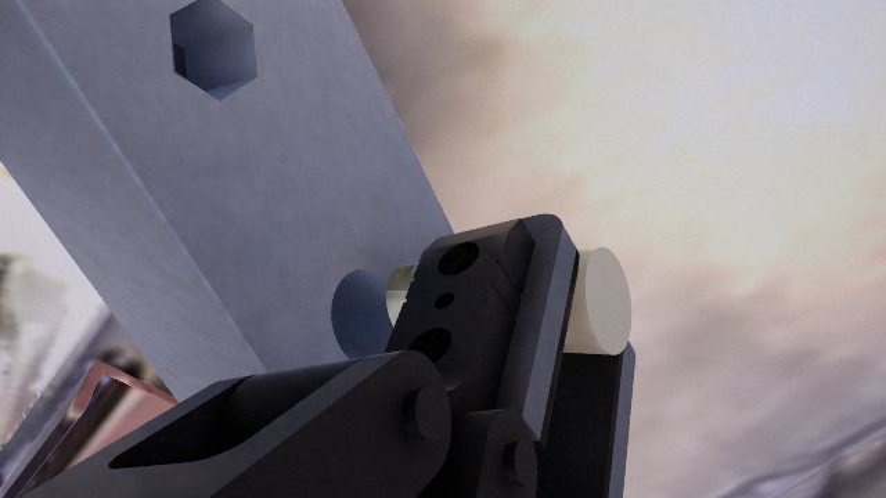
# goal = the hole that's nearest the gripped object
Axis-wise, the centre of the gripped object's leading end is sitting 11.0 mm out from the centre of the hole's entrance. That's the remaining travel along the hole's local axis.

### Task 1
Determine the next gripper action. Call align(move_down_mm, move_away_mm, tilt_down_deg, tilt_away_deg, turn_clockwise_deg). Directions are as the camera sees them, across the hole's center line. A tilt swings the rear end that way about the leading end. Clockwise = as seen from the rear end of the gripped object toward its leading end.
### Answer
align(3.3, 0.0, 4, -7, 0)
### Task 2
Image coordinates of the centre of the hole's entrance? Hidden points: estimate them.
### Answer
(370, 319)
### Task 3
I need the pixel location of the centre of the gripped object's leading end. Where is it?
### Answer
(411, 305)
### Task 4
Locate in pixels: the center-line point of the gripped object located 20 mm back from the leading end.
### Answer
(504, 303)
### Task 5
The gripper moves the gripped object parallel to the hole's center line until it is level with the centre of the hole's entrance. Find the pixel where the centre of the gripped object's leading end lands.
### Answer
(371, 302)
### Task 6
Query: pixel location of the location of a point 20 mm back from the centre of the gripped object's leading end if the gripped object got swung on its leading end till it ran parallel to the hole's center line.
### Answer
(495, 310)
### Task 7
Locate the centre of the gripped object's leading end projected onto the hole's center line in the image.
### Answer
(410, 322)
